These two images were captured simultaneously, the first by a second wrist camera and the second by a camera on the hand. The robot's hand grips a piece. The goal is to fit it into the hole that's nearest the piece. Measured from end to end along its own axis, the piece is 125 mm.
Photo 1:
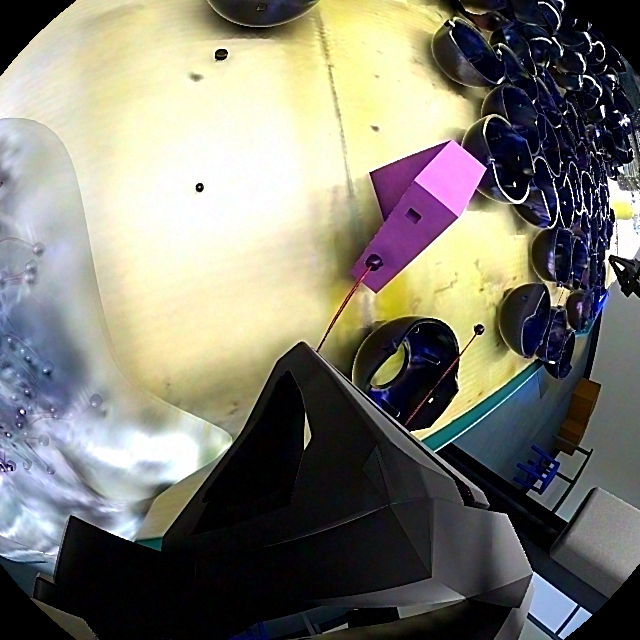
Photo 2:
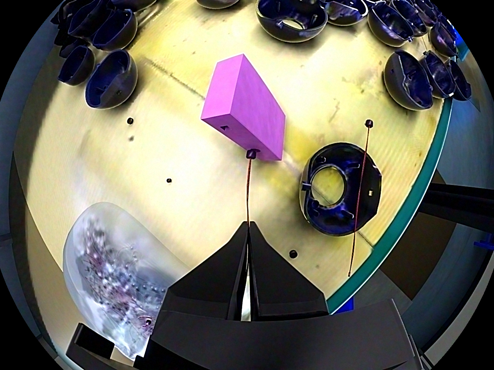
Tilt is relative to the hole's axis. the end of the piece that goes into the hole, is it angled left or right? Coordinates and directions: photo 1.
left
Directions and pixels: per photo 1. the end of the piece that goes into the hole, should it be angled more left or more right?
right
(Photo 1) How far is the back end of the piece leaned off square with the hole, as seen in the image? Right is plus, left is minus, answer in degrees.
3°
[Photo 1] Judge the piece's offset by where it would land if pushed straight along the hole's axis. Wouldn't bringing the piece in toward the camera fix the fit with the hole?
No
